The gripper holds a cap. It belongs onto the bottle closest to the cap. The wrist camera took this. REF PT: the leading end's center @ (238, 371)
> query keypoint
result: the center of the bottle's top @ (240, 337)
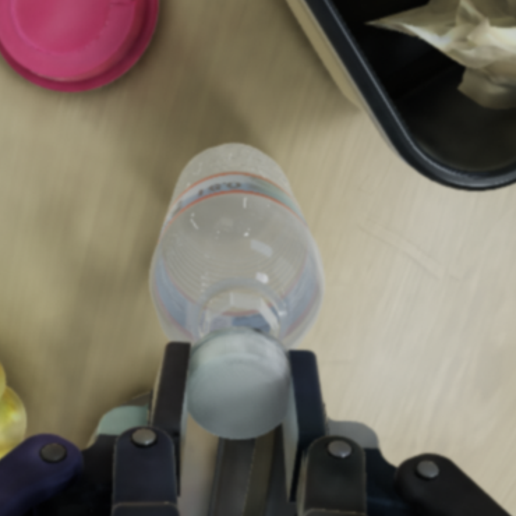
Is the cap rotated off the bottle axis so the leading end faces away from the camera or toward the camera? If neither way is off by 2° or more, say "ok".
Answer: toward
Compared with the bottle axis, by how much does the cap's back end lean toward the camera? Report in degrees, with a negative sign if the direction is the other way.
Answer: -7
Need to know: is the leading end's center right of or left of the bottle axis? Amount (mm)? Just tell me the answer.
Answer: left, 0.9 mm
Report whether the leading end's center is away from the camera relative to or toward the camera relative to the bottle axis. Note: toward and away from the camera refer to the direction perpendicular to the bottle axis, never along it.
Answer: toward
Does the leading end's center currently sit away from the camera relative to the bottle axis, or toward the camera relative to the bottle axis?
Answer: toward
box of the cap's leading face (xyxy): [184, 325, 293, 414]
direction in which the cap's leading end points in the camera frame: [0.00, -0.40, 0.92]
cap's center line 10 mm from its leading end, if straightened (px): (239, 390)
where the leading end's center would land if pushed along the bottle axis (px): (236, 333)
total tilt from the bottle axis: 7°
